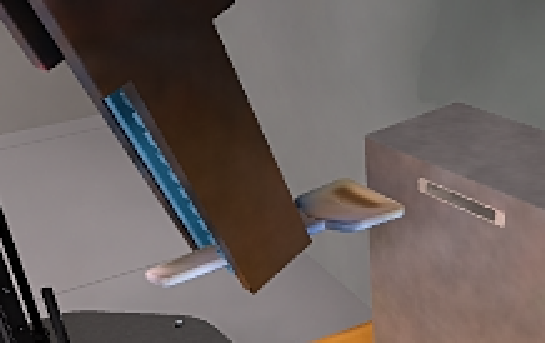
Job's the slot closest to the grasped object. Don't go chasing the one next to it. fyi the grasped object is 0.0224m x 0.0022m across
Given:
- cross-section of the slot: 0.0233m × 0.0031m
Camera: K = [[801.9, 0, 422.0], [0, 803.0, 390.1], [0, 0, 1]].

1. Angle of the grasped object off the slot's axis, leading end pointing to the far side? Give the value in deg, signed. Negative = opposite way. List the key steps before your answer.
Leading end at (376, 193)
50 mm back along its center line: (194, 262)
If it were straight, that would be at (194, 270)
The difference has a component of 3.5 px to the near side
At about 2.03 px/mm, that's 3.5 / 2.03 = 1.7 mm
Its rear end leans asin(1.7 / 50) = 2° that way, so its leading end points to the far side
So: 2
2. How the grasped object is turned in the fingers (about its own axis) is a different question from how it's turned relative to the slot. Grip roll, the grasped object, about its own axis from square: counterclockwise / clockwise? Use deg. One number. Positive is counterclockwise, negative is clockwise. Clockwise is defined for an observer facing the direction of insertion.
0
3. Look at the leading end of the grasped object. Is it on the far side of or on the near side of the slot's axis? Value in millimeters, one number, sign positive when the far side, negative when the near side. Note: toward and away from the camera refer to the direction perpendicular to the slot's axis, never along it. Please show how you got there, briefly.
Leading end at (376, 193), slot at (460, 201)
Gap along the axis ≈ 18.6 mm
Pushed straight in, it lands at (431, 170)
Its miss has a component of 15.1 px to the far side
Scale that way ≈ 2.7 px/mm
Offset = 15.1 / 2.7 = 5.6 mm
So: 5.6
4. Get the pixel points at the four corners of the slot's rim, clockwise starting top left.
(426, 181), (496, 210), (495, 222), (426, 192)
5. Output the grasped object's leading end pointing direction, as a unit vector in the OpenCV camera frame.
[0.69, -0.42, 0.59]
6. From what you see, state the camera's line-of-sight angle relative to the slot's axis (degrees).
48 degrees
